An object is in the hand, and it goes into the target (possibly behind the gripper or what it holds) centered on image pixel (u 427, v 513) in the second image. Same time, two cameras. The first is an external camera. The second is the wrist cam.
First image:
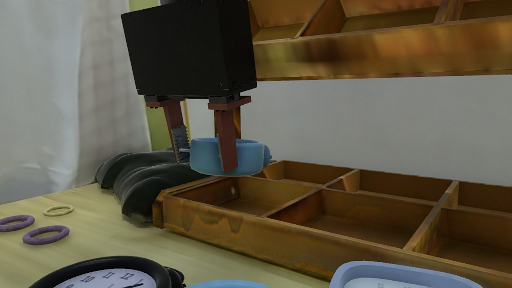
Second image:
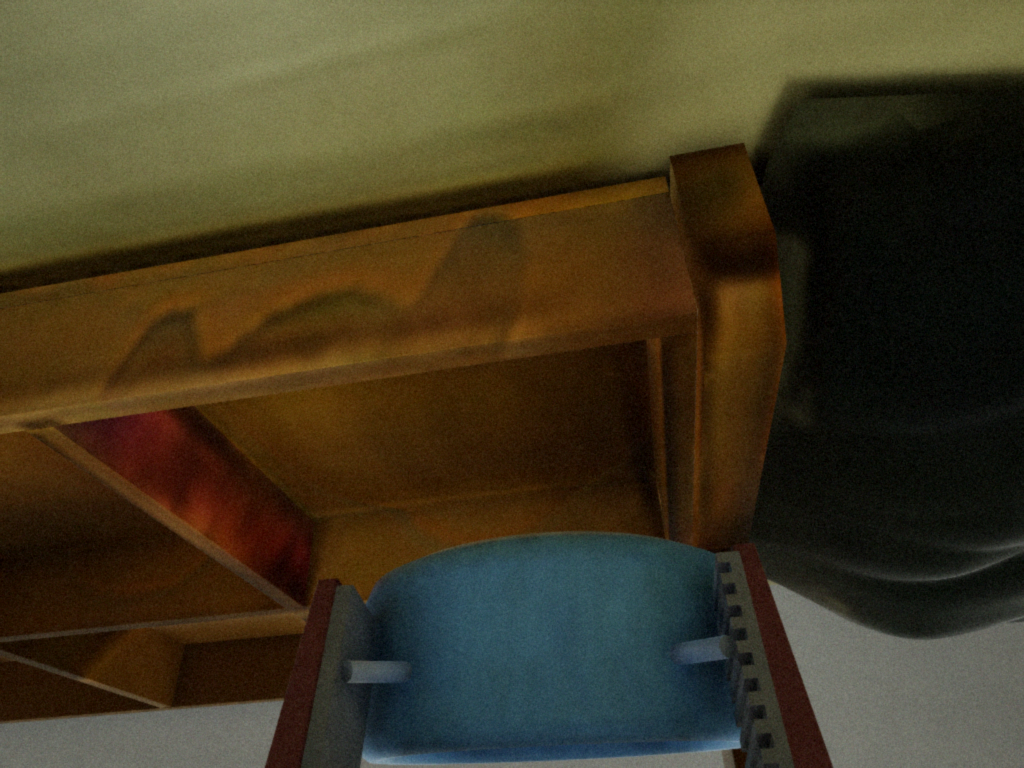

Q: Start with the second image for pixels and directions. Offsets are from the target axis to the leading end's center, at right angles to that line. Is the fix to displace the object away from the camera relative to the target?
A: Yes

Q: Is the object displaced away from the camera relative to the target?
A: No

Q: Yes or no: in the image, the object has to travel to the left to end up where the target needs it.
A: Yes

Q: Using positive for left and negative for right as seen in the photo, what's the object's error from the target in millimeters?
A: -30.6 mm

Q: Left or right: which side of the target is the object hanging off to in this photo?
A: right

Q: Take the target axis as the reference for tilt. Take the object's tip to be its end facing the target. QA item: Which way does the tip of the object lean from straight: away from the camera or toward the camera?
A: The tip leans 5.6° toward the camera.

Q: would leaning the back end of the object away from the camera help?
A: no

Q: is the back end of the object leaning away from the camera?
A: yes
